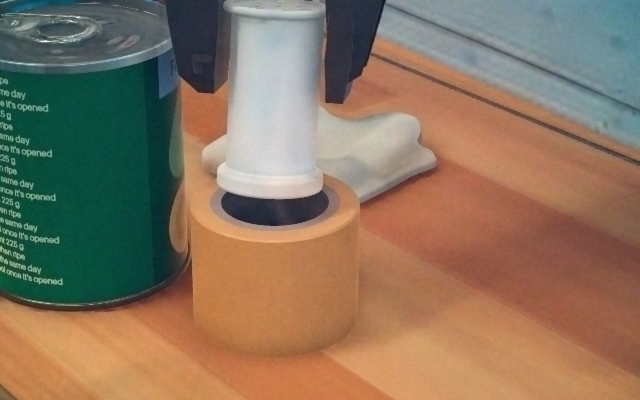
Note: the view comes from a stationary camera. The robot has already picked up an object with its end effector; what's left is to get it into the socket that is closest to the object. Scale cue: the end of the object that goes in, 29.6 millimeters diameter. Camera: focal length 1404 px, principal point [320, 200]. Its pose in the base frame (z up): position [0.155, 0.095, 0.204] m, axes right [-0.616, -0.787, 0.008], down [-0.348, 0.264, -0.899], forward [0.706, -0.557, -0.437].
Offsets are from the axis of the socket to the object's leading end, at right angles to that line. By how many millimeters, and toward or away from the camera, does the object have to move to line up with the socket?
1.8 mm away from the camera.
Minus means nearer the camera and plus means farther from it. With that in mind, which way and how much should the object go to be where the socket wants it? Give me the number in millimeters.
+1.8 mm
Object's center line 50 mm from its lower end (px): [278, 7]
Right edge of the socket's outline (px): [329, 201]
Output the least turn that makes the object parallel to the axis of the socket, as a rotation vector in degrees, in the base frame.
[-9, -7, 0]
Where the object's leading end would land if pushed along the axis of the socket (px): [269, 204]
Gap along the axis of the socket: 5.5 mm
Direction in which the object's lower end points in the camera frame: [-0.06, 0.97, 0.25]
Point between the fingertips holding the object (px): [274, 87]
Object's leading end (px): [269, 186]
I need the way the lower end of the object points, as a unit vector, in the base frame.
[-0.13, 0.16, -0.98]
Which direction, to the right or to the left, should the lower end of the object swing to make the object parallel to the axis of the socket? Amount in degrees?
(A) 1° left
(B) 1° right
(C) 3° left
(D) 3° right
D
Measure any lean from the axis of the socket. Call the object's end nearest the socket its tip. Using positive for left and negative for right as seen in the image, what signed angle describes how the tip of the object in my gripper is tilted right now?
3°
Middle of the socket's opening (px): [275, 201]
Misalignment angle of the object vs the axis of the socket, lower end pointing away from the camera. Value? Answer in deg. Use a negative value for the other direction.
-11
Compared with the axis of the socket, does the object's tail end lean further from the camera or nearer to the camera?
Further
